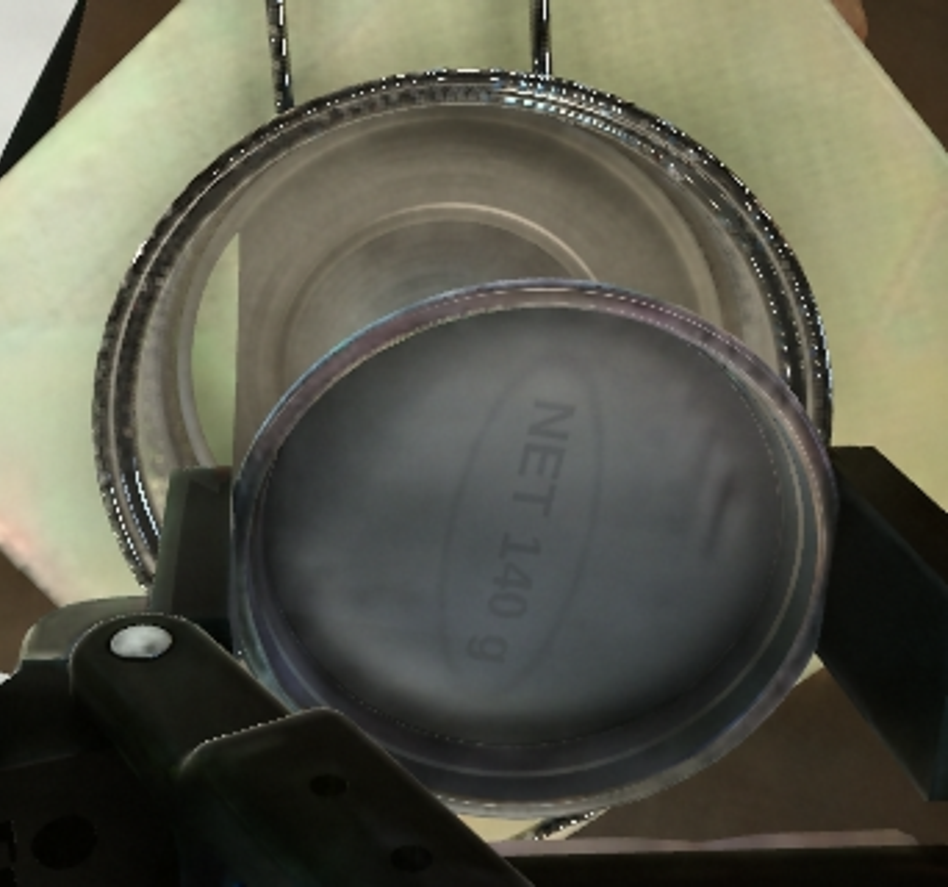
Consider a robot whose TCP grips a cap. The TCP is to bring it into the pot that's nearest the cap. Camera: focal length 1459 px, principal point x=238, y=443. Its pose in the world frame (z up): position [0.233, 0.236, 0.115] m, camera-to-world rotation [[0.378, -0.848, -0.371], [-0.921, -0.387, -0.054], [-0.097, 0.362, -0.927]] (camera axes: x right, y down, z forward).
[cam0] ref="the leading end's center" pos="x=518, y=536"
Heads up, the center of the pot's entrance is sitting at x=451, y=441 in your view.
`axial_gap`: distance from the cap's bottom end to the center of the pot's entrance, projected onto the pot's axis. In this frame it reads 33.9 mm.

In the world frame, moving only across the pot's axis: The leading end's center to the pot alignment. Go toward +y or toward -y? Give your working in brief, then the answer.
Move to the right ≈ -6.4 mm, along [0.55, -0.83, 0.00]
Move further from the camera ≈ 0.5 mm, along [-0.83, -0.55, 0.00]
y: -6.4 × -0.83 + 0.5 × -0.55 = 5.0 mm
Answer: +y
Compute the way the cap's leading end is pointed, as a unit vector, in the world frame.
[0.04, 0.05, -1.00]
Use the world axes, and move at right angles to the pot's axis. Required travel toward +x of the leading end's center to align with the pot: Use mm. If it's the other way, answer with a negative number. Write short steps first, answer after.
Move to the right ≈ -6.4 mm, along [0.55, -0.83, 0.00]
Move further from the camera ≈ 0.5 mm, along [-0.83, -0.55, 0.00]
x: -6.4 × 0.55 + 0.5 × -0.83 = -3.9 mm
Answer: -3.9
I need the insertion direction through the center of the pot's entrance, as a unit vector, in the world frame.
[0.00, 0.00, -1.00]
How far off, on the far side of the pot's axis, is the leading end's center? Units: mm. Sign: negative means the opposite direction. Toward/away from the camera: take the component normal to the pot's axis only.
-0.5
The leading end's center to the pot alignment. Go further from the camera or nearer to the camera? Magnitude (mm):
0.5 mm further
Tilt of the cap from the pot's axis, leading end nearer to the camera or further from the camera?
nearer
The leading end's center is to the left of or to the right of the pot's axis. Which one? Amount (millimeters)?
6.4 mm right
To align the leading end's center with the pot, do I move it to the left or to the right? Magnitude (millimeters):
6.4 mm left
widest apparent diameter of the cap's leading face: 524 px
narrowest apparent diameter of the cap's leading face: 453 px
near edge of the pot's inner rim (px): x=396, y=87
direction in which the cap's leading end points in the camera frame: [0.07, -0.42, 0.91]
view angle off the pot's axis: 21°
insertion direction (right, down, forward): [0.10, -0.36, 0.93]
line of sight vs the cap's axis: 29°
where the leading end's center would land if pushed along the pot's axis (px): x=498, y=431
